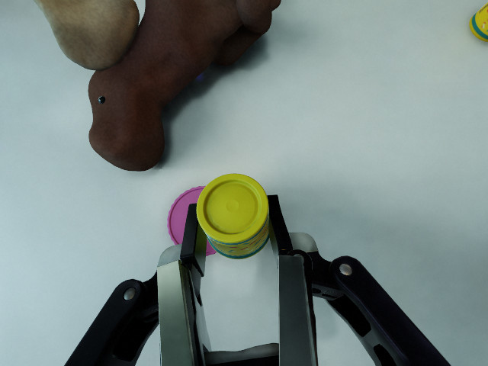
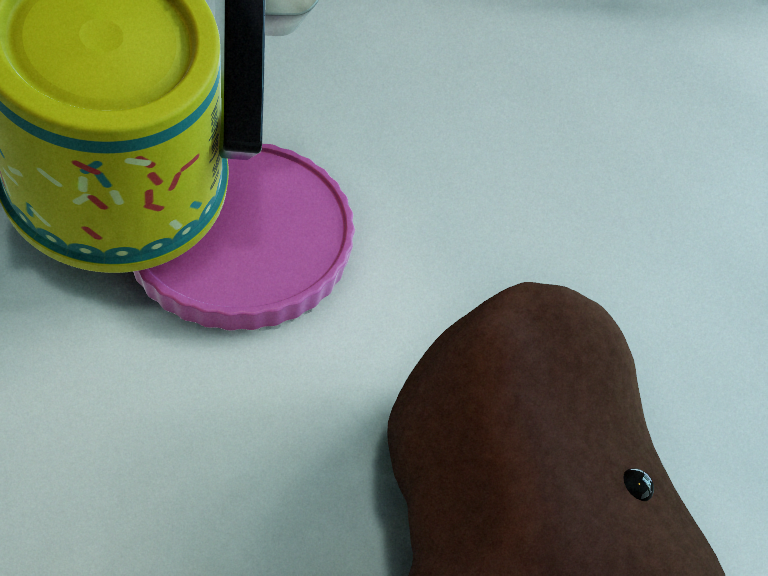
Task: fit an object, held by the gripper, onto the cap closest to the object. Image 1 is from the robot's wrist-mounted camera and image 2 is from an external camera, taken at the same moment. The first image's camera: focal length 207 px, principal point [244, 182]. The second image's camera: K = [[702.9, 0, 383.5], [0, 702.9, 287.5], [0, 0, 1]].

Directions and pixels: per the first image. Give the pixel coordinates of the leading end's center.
[239, 225]
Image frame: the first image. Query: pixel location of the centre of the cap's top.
[203, 220]
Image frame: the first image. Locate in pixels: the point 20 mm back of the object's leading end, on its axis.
[236, 218]
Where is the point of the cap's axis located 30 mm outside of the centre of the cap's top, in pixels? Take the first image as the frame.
[196, 220]
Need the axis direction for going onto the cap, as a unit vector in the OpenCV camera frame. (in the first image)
[-0.07, 0.17, 0.98]
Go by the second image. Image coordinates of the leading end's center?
[117, 175]
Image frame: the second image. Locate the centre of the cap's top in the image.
[241, 222]
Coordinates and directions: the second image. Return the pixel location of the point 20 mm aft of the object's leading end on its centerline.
[111, 124]
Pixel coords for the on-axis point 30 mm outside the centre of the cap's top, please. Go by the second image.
[240, 125]
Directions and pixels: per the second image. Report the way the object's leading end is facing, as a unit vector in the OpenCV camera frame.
[-0.28, 0.34, 0.90]
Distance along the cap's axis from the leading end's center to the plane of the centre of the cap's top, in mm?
9.8 mm
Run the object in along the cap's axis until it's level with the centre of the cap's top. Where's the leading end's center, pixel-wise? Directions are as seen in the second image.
[123, 204]
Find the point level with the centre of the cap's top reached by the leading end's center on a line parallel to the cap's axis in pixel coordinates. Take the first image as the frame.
[238, 224]
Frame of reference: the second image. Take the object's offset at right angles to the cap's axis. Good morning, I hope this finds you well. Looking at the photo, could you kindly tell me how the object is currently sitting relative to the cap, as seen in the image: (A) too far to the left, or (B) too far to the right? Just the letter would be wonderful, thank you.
A
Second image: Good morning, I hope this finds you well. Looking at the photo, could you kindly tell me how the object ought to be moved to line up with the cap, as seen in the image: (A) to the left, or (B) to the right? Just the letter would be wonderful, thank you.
B
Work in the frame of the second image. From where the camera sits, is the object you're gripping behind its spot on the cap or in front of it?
Behind
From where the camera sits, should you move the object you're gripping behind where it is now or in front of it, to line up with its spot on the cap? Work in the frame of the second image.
In front
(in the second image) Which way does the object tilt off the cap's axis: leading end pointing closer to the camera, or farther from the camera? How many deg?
14.9 degrees farther
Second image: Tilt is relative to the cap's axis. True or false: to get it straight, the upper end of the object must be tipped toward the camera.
False
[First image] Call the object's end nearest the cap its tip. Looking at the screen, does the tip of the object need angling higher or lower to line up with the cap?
Higher
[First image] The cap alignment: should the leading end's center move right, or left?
left
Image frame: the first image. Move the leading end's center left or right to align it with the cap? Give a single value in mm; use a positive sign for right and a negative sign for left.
-26.9
